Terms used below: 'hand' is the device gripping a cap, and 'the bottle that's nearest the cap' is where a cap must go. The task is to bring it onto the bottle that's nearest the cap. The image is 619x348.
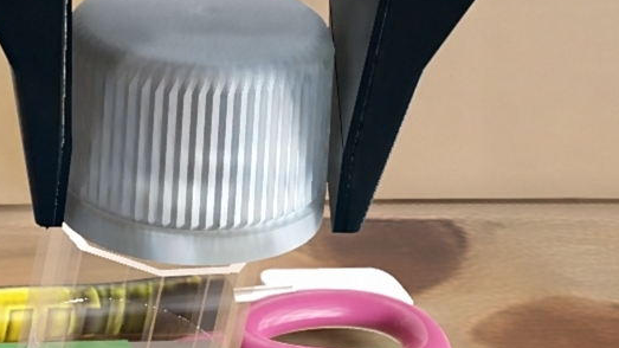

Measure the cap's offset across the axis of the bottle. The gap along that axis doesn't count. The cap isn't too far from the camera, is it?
No, it isn't.

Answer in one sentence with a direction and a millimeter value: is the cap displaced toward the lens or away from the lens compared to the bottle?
It is displaced 4.6 mm toward the lens.

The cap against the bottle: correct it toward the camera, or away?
away

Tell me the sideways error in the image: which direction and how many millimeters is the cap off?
Right, 3.5 mm

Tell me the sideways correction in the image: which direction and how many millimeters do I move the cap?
Left, 3.5 mm

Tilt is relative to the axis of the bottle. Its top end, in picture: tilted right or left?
left

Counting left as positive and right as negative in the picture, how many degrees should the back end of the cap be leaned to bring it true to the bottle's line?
-8°

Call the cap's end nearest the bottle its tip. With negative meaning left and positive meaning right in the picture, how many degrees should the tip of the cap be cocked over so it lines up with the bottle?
-8°
